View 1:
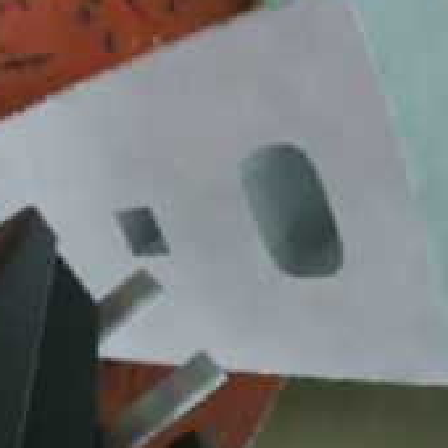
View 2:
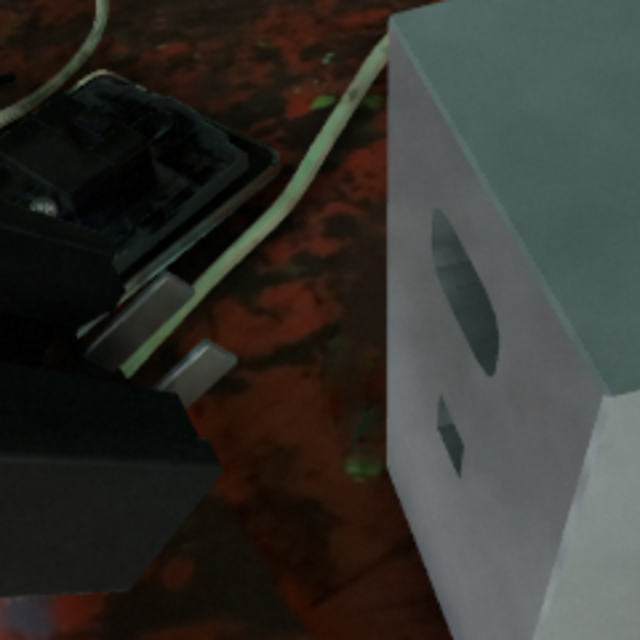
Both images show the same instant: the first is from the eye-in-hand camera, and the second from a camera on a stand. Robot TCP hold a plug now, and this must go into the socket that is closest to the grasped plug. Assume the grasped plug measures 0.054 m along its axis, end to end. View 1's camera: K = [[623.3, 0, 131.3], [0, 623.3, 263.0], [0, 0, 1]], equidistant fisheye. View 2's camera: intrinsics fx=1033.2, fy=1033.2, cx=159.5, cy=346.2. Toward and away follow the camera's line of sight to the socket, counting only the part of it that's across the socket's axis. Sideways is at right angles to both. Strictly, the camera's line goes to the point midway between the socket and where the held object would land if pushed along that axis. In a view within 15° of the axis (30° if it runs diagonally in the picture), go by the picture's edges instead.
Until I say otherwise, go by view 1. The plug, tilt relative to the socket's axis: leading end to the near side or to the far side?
Near side
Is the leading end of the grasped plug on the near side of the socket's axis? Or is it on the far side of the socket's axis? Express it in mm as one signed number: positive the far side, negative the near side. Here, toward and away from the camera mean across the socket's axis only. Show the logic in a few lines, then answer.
View 1: leading end at [186, 322], socket at [291, 214]
View 2: leading end at [201, 313], socket at [462, 290]
Let g be the gap along the axis, d the offset away from view 1's camera, and s the offset downward in view 1
s ≈ 0.6 mm
In view 1 it looks 16.6 mm out along the axis: 0.64 g + 0.77 d = 16.6
In view 2 it looks 31.0 mm out along the axis: 0.96 g + 0.1 d - 0.25 s = 31.0
Solving: g = 33.1 mm, d = -5.9 mm
Answer: -5.9
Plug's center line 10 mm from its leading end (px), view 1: [115, 378]
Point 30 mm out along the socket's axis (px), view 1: [176, 325]
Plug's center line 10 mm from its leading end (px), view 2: [146, 366]
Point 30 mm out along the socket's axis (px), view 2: [233, 349]
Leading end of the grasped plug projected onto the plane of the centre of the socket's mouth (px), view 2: [458, 248]
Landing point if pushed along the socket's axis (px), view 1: [315, 195]
